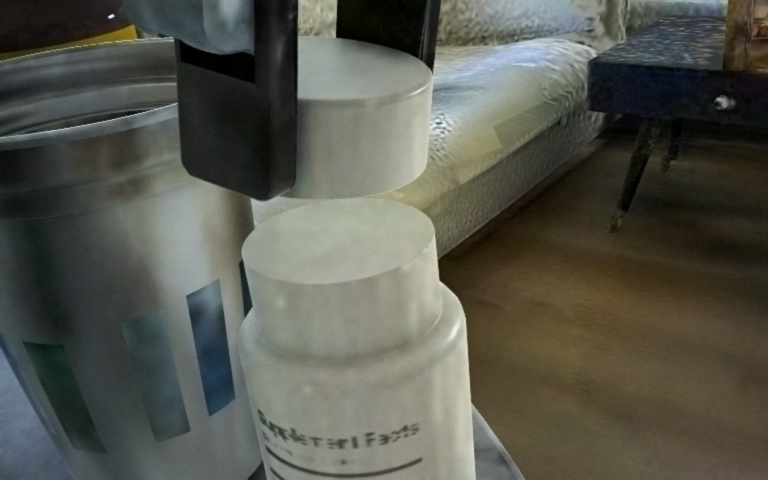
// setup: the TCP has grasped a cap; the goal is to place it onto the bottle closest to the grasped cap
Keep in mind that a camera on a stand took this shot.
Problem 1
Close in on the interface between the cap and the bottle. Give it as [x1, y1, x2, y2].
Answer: [80, 0, 510, 430]
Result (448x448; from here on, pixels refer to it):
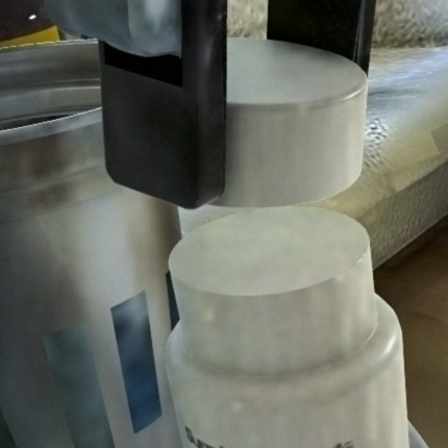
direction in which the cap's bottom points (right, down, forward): [-0.06, 0.88, 0.47]
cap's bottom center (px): [244, 159]
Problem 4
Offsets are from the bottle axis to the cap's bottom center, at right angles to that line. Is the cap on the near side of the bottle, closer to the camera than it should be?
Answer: No
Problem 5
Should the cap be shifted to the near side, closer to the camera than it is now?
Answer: Yes
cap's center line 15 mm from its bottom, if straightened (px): [233, 85]
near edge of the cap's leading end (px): [249, 210]
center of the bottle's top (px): [268, 245]
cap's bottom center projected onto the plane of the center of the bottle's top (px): [256, 245]
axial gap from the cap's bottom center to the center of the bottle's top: 18.8 mm
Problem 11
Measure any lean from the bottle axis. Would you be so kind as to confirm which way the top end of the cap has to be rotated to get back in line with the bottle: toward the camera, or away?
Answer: Away
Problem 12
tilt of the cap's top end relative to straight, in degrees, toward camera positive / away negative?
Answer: +3°
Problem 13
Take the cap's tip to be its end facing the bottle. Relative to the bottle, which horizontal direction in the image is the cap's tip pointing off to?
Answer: Left
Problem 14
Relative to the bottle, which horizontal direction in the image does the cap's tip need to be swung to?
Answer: Right
